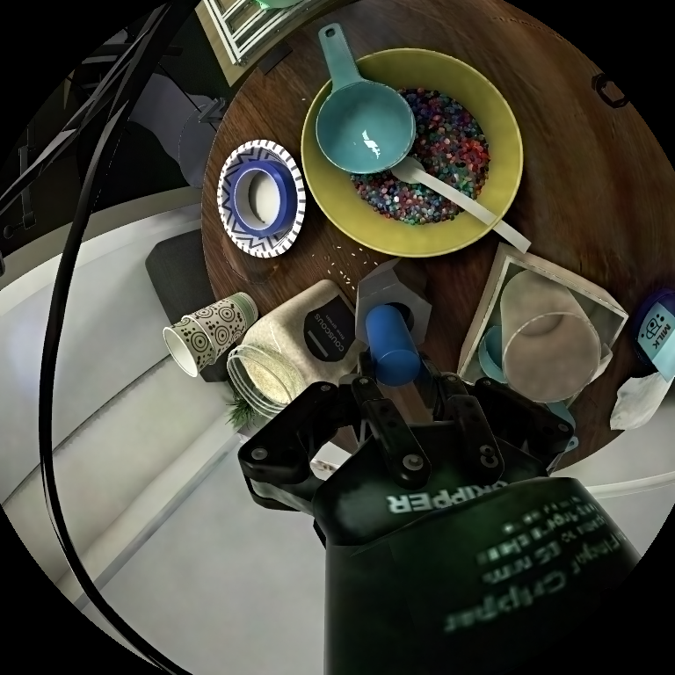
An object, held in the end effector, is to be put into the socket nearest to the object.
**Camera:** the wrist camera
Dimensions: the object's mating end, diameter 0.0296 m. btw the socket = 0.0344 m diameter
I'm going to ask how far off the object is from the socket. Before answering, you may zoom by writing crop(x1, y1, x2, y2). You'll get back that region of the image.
crop(330, 290, 440, 400)
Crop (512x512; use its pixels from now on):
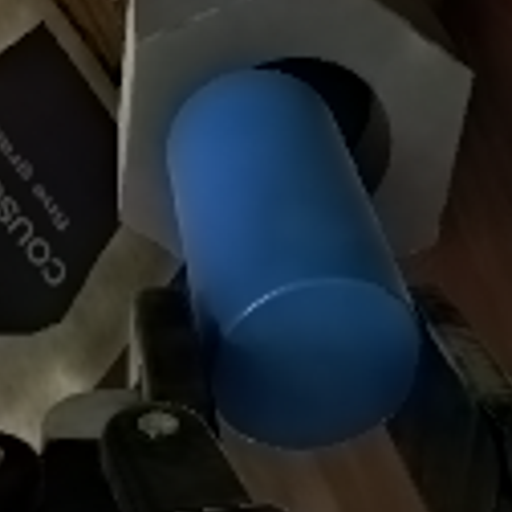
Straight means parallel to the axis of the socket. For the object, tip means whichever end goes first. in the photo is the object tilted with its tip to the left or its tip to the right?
left
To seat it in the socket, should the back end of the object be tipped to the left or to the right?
left
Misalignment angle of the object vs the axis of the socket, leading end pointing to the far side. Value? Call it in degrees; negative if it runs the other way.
-4
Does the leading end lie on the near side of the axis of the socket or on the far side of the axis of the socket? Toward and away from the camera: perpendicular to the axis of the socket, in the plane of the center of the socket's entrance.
Near side
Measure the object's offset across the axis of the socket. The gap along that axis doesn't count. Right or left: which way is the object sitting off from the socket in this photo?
left
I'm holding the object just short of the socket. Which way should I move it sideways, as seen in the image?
Right.
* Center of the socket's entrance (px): [295, 149]
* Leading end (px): [251, 145]
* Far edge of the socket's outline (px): [315, 232]
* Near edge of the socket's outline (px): [272, 60]
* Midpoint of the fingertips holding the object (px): [287, 343]
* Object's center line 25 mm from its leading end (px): [276, 226]
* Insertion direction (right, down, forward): [0.06, -0.50, 0.87]
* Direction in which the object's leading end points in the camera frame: [0.00, -0.54, 0.84]
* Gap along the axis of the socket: 1.9 mm
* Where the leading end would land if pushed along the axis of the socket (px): [250, 140]
